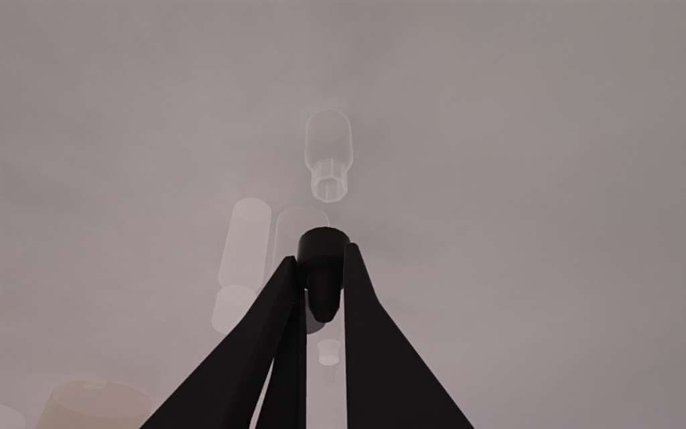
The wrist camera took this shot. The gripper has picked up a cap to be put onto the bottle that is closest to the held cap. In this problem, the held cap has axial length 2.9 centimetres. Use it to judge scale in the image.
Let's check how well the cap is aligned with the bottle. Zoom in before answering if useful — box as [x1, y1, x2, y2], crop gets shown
[210, 170, 420, 380]
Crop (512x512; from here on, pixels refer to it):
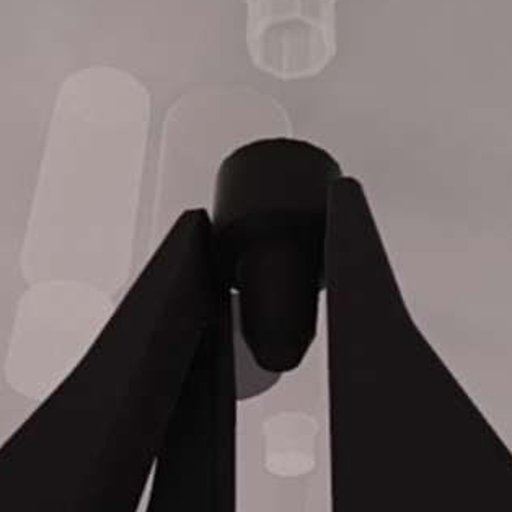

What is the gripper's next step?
Tilt the cap's tail end 3 degrees away from the camera, pivoting on its leading end. Move the cap 1.8 mm right and 4.7 mm towards the camera. Then push it straight on.
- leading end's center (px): (280, 185)
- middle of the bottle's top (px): (290, 47)
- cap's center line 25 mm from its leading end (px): (276, 331)
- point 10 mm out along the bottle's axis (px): (291, 90)
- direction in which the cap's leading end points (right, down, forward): [-0.01, -0.66, 0.76]
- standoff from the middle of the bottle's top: 24.4 mm
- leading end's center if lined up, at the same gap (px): (292, 162)
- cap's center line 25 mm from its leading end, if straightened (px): (280, 337)
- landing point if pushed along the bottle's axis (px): (279, 69)
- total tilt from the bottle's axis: 3 degrees
